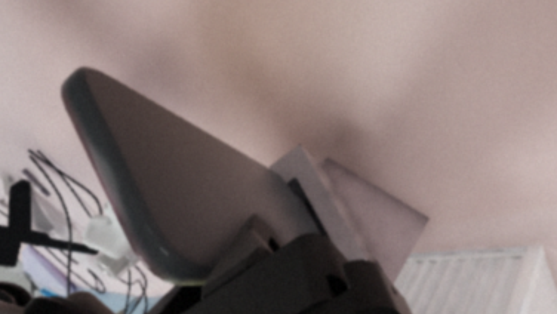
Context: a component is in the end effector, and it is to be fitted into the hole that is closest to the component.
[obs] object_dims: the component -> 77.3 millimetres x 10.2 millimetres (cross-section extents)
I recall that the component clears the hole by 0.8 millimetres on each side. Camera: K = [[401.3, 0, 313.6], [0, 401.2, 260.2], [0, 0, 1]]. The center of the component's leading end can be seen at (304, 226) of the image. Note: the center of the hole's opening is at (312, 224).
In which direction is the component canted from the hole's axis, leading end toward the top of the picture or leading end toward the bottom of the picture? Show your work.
Leading end at (304, 226)
50 mm back along its center line: (274, 216)
If it were straight, that would be at (267, 202)
The difference has a component of 14.5 px toward the bottom of the picture
At about 1.71 px/mm, that's 14.5 / 1.71 = 8.5 mm
Its tail end leans asin(8.5 / 50) = 10° that way, so its leading end points toward the top of the picture
=> up
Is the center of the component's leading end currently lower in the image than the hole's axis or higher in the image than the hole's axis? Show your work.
Leading end at (304, 226), hole at (312, 224)
Gap along the axis ≈ 6.2 mm
Pushed straight in, it lands at (308, 228)
Its miss has a component of 3.5 px toward the bottom of the picture
Scale that way ≈ 1.4 px/mm
Offset = 3.5 / 1.4 = 2.5 mm
=> lower
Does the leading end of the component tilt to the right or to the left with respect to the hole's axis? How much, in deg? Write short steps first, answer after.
Leading end at (304, 226)
50 mm back along its center line: (274, 216)
If it were straight, that would be at (267, 202)
The difference has a component of 6.3 px to the right
At about 1.59 px/mm, that's 6.3 / 1.59 = 4.0 mm
Its tail end leans asin(4.0 / 50) = 5° that way, so its leading end points to the left
=> 5° left
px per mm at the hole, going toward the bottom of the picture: 1.4
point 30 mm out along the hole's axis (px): (293, 211)
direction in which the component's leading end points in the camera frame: [0.32, 0.03, 0.95]
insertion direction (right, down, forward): [0.40, 0.19, 0.90]
